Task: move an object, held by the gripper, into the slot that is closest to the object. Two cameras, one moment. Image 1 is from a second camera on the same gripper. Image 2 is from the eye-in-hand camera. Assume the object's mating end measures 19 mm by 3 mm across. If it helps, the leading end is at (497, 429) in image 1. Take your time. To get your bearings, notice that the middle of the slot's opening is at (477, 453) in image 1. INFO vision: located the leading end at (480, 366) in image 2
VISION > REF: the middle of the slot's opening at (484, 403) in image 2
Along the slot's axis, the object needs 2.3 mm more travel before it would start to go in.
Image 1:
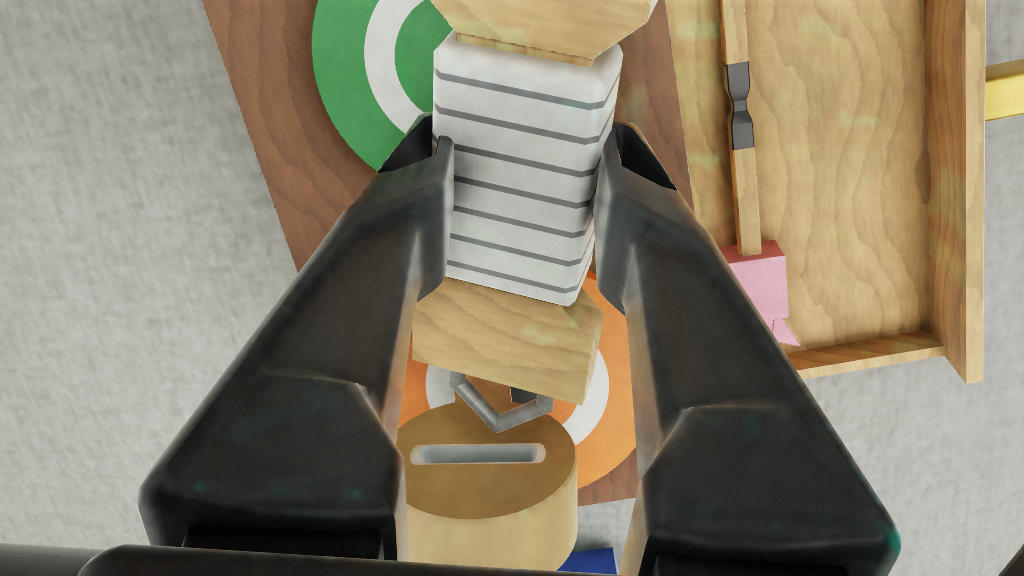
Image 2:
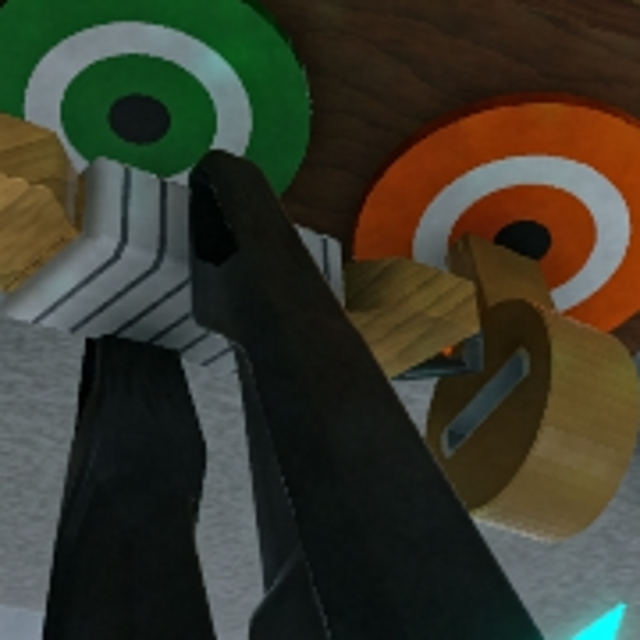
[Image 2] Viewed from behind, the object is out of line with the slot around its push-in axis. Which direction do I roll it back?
Counterclockwise
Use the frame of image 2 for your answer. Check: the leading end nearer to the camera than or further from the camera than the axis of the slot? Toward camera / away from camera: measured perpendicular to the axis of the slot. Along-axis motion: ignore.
further
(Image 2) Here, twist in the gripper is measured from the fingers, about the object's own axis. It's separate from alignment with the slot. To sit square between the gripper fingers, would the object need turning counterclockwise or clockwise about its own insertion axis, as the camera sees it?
Counterclockwise
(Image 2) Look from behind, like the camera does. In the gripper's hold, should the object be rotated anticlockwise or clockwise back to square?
It should be rotated anticlockwise by 16 degrees.
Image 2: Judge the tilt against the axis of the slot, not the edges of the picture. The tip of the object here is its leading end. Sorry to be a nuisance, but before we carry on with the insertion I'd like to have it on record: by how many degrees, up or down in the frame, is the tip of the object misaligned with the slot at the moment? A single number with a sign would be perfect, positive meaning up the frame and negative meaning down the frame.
+3°
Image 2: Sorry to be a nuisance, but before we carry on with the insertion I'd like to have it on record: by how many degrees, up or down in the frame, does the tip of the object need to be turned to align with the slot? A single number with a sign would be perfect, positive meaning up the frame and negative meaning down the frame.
-3°
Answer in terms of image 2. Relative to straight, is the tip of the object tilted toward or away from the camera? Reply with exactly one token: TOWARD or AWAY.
AWAY
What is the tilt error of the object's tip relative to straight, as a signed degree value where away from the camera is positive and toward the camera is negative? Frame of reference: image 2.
+13°
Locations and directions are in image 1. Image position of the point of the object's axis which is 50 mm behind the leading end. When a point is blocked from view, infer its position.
(517, 198)
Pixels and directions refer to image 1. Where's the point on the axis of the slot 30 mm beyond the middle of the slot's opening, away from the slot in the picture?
(468, 304)
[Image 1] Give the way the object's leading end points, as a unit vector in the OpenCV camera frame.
[-0.07, 0.77, 0.63]
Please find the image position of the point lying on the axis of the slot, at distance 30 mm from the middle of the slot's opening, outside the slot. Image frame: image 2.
(318, 343)
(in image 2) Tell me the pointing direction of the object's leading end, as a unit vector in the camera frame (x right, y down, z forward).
[0.74, 0.30, 0.60]
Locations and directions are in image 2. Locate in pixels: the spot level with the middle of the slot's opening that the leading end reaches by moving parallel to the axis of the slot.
(492, 370)
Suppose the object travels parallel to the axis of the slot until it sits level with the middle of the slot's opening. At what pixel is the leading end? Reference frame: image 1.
(497, 439)
